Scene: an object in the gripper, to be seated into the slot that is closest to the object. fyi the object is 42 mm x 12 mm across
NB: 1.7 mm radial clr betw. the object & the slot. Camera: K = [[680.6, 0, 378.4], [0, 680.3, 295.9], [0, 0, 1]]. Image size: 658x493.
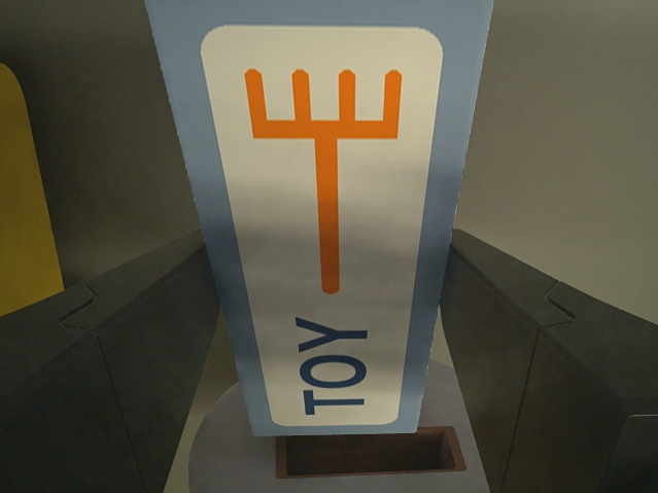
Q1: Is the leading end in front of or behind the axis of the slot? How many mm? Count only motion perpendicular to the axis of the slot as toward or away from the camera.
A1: In front, 0.9 mm

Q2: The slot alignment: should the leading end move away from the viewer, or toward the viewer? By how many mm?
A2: Away, 0.9 mm

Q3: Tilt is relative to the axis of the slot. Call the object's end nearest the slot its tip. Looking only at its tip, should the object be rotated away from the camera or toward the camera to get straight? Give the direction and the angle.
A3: Toward the camera, 20°

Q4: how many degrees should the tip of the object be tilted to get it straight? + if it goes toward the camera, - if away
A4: +20°

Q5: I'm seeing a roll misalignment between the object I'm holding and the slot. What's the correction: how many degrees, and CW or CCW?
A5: 4° CCW

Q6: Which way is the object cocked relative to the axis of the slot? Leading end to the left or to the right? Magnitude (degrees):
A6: Right, 2 degrees

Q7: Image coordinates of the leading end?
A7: (335, 414)

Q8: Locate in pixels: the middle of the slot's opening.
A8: (369, 450)

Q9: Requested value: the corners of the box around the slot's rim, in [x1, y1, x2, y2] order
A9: [285, 428, 456, 475]

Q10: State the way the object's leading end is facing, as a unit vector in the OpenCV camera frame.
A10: [-0.04, 0.60, 0.80]

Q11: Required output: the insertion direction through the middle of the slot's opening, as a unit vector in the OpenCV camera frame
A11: [-0.08, 0.84, 0.54]

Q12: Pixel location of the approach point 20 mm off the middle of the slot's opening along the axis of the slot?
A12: (375, 395)

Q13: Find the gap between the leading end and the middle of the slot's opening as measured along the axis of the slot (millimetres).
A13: 13.0 mm

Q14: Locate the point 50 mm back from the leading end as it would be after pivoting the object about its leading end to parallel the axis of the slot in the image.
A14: (346, 247)

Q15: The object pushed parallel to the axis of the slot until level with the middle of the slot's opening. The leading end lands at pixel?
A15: (333, 450)
